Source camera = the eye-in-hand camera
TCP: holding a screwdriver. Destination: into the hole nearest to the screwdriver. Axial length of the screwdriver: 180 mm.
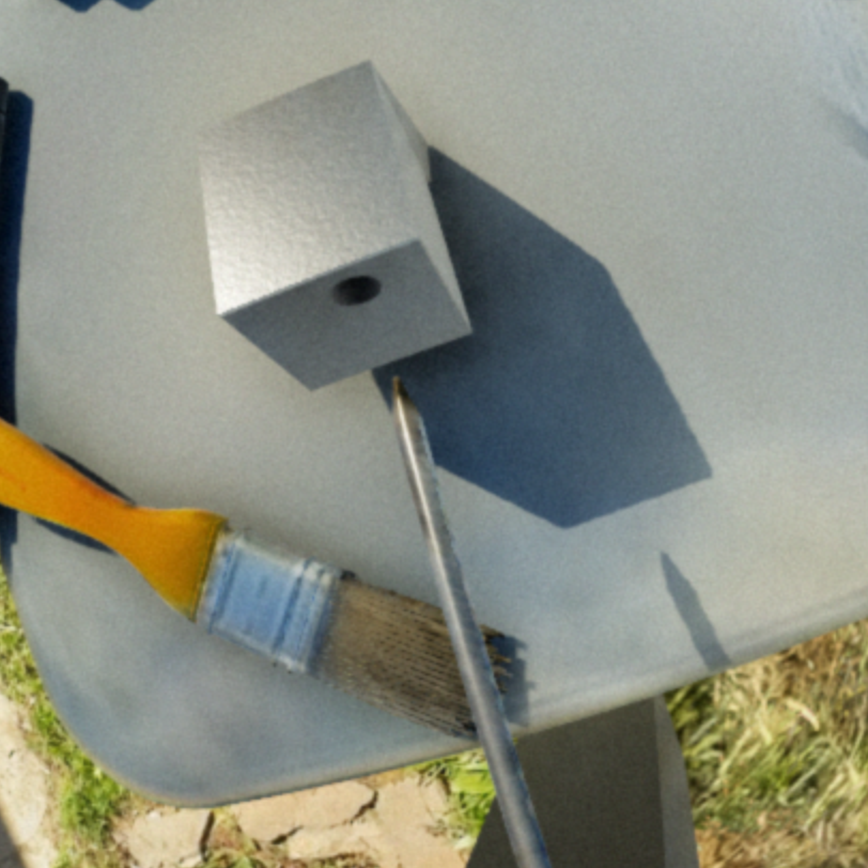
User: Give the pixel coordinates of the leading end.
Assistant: (396, 377)
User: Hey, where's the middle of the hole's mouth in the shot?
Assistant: (355, 291)
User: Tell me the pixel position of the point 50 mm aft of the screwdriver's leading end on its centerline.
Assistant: (474, 676)
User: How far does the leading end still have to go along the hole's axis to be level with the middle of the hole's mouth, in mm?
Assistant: 16 mm
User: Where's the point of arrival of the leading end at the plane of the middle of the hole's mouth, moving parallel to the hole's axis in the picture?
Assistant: (375, 295)
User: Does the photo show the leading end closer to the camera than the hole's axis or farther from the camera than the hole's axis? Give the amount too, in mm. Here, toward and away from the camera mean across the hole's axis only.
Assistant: Farther, 3 mm
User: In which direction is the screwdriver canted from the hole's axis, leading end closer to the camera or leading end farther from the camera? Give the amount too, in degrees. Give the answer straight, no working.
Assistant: Closer, 1°
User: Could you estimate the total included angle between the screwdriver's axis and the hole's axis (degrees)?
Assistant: 1°
